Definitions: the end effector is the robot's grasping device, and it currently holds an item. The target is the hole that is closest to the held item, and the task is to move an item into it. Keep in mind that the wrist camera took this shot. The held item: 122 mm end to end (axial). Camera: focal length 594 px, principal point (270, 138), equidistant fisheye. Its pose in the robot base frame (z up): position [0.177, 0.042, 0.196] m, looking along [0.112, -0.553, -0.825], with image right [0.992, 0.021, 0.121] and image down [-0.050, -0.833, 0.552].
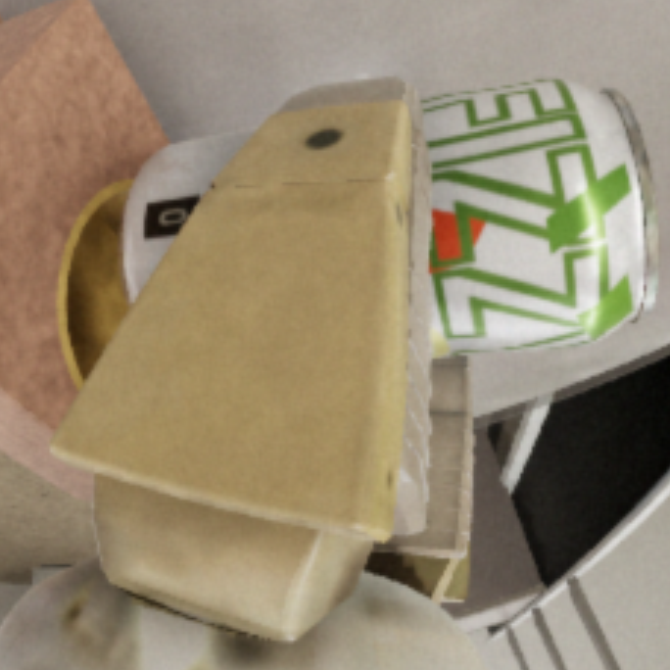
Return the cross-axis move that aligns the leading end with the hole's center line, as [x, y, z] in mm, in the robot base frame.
[0.5, -9.5, 8.6]

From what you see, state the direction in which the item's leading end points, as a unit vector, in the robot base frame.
[-0.88, -0.36, -0.31]

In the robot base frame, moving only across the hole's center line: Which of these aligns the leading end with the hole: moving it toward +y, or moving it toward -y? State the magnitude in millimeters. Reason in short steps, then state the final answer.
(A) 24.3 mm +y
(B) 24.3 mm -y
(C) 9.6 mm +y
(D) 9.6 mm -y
Move toward the bottom of the picture ≈ 12.8 mm, along [-0.01, -0.68, 0.74]
Move further from the camera ≈ 1.4 mm, along [0.49, -0.65, -0.59]
y: 12.8 × -0.68 + 1.4 × -0.65 = -9.6 mm
Answer: D
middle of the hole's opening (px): (146, 305)
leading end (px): (167, 260)
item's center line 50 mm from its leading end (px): (337, 243)
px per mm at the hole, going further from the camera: 2.0
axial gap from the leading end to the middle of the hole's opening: 9.0 mm
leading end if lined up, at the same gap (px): (171, 305)
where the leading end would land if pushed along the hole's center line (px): (141, 262)
